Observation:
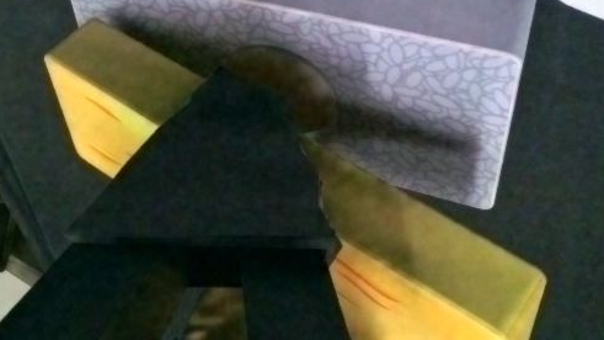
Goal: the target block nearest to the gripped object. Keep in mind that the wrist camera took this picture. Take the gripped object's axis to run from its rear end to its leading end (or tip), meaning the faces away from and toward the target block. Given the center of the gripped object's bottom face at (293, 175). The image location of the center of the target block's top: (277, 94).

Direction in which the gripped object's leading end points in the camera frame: [0.59, -0.57, 0.57]
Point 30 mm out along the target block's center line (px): (199, 264)
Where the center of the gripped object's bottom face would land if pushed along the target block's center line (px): (319, 113)
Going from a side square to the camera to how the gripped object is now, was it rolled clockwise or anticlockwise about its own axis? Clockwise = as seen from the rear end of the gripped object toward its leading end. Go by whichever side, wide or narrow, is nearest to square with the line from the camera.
Anticlockwise
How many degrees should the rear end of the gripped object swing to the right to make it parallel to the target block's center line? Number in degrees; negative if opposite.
16
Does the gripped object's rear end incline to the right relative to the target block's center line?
No
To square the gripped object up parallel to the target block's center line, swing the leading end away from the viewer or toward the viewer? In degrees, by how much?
Away, 5 deg
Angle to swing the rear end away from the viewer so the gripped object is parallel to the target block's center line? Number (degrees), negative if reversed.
-5
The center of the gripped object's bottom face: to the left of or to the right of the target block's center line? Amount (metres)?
Right, 0.0070 m
